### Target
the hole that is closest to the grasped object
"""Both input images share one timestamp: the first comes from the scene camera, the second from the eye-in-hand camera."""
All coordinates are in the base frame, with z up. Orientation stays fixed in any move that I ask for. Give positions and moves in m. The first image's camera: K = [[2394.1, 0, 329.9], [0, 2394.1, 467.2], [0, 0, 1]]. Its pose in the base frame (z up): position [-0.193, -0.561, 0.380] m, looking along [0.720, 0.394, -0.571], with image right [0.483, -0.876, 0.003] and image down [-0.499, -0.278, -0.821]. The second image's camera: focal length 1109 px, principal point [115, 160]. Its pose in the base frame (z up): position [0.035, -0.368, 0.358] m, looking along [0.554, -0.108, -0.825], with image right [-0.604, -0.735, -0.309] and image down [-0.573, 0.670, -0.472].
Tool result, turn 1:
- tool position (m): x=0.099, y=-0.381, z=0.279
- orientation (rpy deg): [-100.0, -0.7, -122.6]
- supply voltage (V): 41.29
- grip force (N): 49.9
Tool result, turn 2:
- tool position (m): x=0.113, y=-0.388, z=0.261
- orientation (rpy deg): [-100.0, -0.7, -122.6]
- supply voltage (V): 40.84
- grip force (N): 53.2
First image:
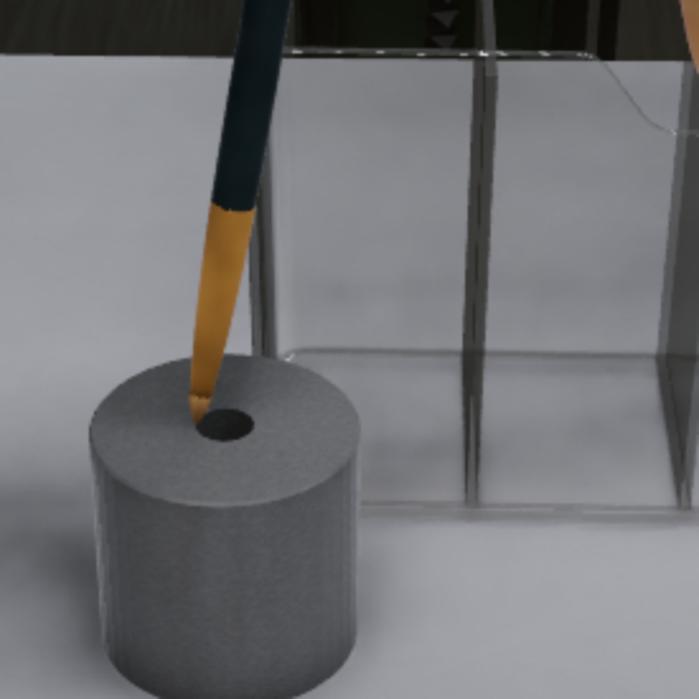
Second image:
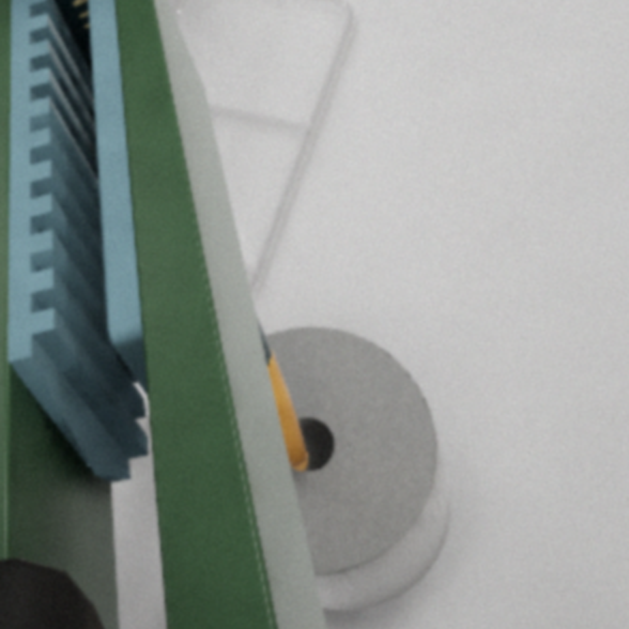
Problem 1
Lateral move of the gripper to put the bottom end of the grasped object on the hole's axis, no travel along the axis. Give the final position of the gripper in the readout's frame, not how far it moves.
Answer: x=0.116, y=-0.392, z=0.261

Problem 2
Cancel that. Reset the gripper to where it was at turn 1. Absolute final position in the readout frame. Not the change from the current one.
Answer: x=0.099, y=-0.381, z=0.279
